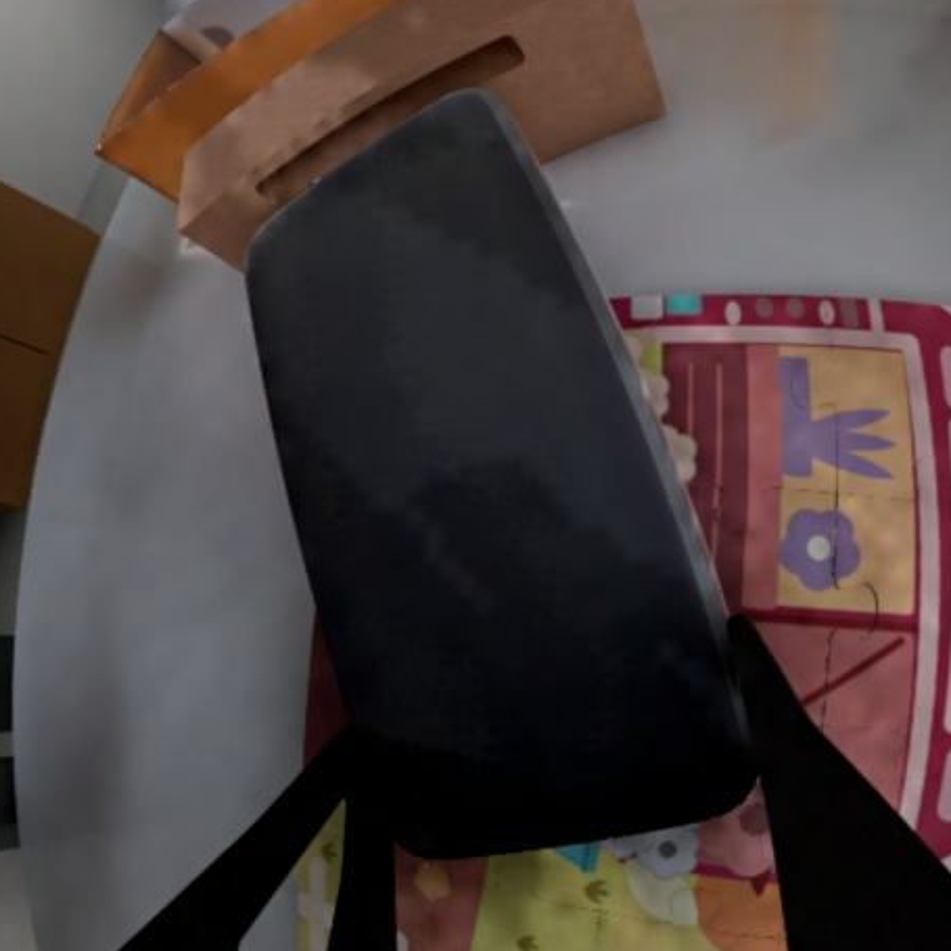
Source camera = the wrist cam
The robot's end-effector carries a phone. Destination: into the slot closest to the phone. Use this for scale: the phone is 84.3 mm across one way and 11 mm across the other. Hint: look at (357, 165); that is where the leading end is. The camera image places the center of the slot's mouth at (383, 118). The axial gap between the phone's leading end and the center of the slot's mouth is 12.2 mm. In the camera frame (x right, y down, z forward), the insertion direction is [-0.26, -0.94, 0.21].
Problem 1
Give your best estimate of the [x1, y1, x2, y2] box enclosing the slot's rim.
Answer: [255, 40, 524, 202]
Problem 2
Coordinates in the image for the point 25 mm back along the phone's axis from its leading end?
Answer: (376, 225)
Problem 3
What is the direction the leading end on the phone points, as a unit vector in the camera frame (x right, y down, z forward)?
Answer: [-0.30, -0.95, 0.09]
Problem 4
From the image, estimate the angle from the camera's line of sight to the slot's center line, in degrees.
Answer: 31
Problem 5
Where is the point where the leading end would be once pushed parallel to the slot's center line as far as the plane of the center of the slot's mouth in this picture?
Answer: (352, 143)
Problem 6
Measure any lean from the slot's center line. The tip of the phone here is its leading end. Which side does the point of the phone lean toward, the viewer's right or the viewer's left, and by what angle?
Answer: The viewer's left, 2°
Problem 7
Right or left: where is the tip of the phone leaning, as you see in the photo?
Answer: left
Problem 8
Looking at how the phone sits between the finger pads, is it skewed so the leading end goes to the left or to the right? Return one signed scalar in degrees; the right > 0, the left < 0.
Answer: 0
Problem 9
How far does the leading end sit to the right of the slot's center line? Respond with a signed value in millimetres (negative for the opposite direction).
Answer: -10.0
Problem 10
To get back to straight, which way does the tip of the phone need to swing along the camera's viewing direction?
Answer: Away from the camera
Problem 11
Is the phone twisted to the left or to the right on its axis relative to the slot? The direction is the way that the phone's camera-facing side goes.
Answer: left
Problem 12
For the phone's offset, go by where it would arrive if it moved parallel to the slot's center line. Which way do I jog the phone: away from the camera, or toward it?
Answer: toward
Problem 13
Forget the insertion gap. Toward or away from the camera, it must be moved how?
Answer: Toward the camera
